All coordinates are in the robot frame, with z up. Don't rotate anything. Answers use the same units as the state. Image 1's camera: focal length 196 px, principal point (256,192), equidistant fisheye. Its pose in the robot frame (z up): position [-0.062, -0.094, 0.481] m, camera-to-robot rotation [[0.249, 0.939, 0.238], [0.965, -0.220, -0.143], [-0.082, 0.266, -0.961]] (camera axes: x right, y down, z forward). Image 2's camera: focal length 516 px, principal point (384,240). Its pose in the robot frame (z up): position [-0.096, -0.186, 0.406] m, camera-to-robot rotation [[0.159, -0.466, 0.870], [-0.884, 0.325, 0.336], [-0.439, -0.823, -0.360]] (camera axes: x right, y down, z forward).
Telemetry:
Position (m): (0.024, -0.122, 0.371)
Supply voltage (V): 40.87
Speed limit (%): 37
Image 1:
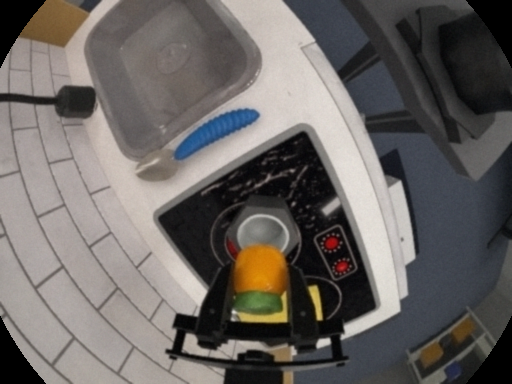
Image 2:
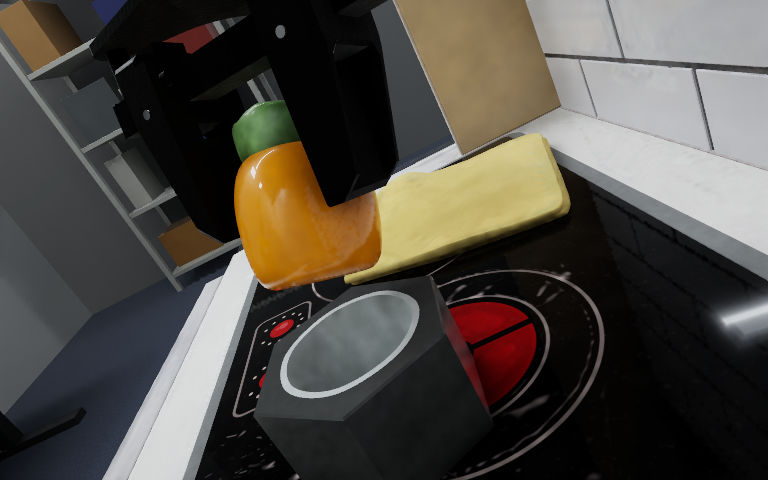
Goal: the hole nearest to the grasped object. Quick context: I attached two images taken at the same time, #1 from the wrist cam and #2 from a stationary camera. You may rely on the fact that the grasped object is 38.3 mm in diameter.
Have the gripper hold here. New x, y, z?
(0.024, -0.122, 0.371)

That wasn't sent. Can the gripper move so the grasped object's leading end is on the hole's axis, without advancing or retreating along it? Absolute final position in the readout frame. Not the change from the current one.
(0.021, -0.121, 0.371)
